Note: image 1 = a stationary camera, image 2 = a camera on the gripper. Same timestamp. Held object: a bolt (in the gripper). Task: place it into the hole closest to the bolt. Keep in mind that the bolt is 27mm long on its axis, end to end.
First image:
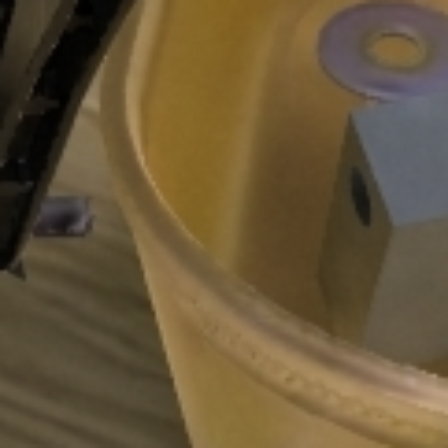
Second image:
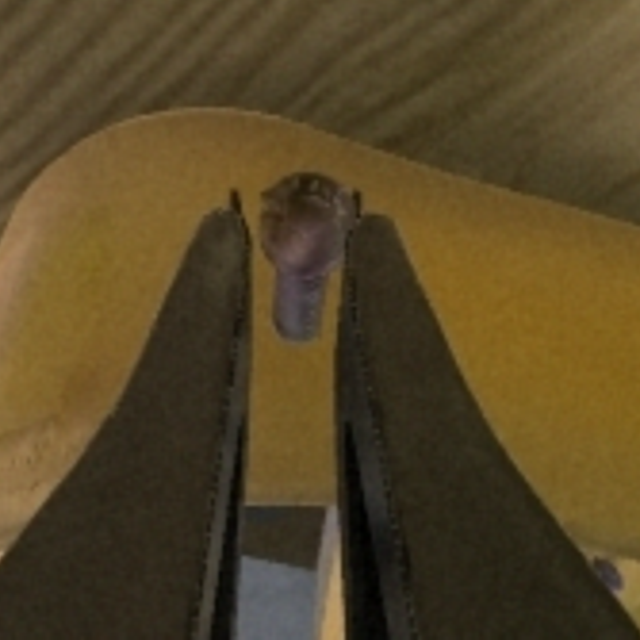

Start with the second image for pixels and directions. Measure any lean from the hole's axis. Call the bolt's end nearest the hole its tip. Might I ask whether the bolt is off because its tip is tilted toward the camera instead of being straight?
No
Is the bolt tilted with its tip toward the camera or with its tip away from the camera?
It's tilted 12° with its tip away from the camera.
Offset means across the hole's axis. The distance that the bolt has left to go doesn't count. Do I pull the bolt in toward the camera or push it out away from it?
Push it out away from the camera, 1.9 mm.
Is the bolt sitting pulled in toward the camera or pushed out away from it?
Pulled in toward the camera, 1.9 mm.
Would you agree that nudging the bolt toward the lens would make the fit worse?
Yes
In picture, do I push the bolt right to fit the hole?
No
